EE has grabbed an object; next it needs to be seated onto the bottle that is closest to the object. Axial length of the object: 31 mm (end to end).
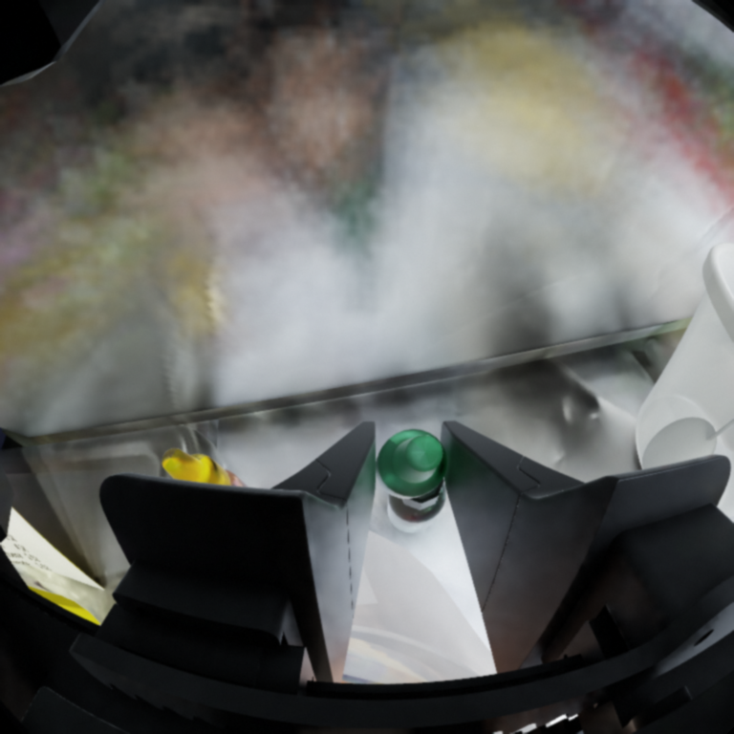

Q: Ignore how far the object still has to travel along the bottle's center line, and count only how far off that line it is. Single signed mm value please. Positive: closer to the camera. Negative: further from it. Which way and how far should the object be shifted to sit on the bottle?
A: 0.7

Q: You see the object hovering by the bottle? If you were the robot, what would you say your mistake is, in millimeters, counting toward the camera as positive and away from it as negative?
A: -0.7 mm

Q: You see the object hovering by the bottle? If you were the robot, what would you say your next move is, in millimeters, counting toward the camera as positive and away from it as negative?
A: +0.7 mm

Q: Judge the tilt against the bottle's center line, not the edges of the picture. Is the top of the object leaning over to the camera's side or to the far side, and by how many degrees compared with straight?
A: To the camera's side, 11 degrees.

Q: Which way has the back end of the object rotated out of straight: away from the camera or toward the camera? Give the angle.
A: Toward the camera, 11°

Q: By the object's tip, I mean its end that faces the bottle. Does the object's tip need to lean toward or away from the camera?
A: It needs to lean toward the camera.

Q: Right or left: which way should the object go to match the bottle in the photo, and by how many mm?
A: Right, 4.7 mm

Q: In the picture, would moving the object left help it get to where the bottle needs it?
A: No

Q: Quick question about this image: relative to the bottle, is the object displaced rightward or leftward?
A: It's displaced leftward.

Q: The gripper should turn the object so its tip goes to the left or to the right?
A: So the tip goes to the right.

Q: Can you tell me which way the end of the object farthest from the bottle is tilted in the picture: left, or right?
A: Right
